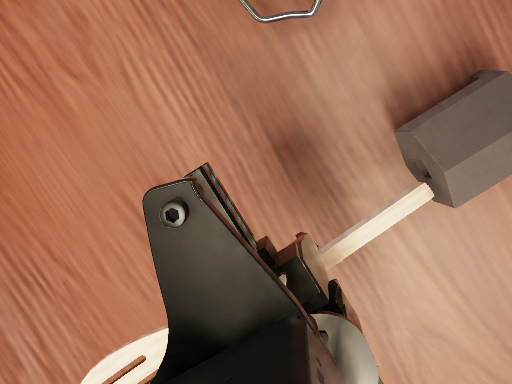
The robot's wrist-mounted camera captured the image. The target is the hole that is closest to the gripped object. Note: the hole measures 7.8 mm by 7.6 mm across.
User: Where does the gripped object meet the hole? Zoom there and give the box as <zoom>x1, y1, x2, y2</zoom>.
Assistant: <zoom>340, 140, 470, 270</zoom>
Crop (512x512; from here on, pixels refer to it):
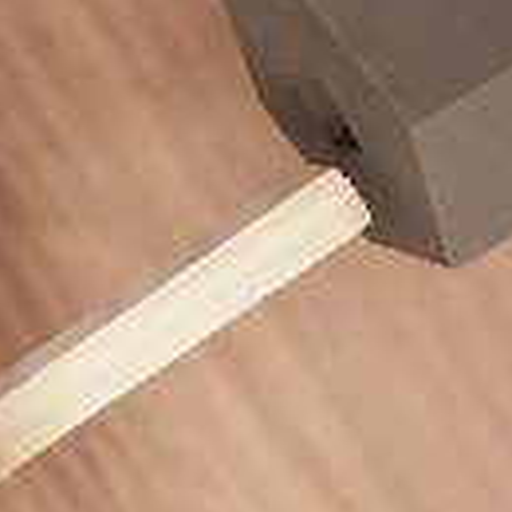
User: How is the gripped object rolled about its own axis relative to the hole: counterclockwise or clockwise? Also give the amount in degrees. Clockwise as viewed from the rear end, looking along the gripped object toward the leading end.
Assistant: 0 deg
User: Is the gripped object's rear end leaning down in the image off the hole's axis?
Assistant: yes
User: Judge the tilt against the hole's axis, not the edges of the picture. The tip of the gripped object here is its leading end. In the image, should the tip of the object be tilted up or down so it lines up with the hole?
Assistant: down
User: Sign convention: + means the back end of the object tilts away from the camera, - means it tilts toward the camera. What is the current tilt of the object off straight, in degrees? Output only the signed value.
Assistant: -6
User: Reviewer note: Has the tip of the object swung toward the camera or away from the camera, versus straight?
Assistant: The tip has swung 6° away from the camera.
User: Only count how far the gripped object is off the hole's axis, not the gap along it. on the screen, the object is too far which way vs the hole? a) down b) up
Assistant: a
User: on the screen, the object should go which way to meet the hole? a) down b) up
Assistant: b
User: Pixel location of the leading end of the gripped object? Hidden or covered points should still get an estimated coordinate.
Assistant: (342, 189)
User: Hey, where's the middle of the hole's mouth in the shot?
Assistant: (325, 113)
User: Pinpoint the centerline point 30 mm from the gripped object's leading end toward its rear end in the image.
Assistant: (74, 377)
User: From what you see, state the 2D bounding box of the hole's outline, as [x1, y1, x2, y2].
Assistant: [289, 75, 363, 153]
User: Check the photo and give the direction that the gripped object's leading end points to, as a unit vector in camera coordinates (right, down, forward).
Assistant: [0.83, -0.56, 0.08]
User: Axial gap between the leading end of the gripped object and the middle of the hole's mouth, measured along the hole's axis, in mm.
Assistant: 2.8 mm
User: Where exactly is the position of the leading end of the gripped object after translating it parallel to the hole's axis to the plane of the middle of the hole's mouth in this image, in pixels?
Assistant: (369, 173)
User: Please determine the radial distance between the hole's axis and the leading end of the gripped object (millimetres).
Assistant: 6.6 mm
